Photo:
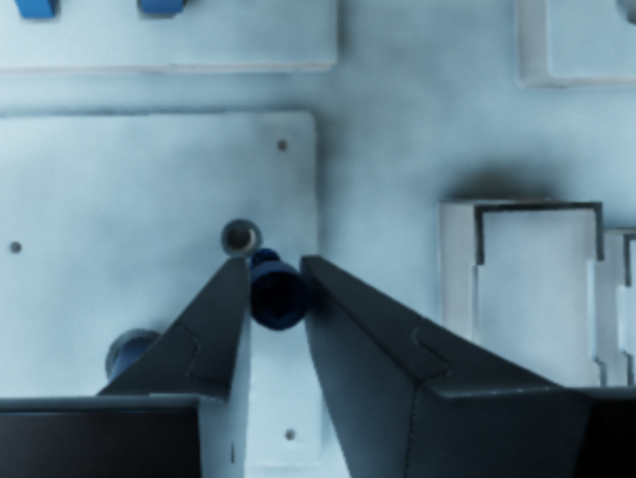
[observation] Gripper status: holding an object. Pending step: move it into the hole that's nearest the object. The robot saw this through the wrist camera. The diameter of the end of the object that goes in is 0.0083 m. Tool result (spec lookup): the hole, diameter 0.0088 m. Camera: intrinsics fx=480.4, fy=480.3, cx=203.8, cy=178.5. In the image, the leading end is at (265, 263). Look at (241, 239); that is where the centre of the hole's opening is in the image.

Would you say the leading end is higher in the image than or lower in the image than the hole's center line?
Lower
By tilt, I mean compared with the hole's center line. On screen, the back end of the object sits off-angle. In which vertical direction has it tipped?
Down
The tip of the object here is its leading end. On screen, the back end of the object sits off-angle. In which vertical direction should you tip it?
Up
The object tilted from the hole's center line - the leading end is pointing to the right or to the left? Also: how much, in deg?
4° right
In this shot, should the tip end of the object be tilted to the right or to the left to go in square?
It should be tilted to the left.
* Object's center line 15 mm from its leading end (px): (271, 280)
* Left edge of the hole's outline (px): (227, 239)
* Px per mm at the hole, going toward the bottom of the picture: 3.2
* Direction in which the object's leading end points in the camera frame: [0.03, -0.10, 0.99]
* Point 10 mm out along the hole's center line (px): (245, 243)
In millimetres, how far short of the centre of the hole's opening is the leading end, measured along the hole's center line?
Hard to tell from nearly end-on: about 14 to 30 mm. A side view would help.
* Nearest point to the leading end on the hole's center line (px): (252, 250)
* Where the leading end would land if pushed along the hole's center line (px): (252, 250)
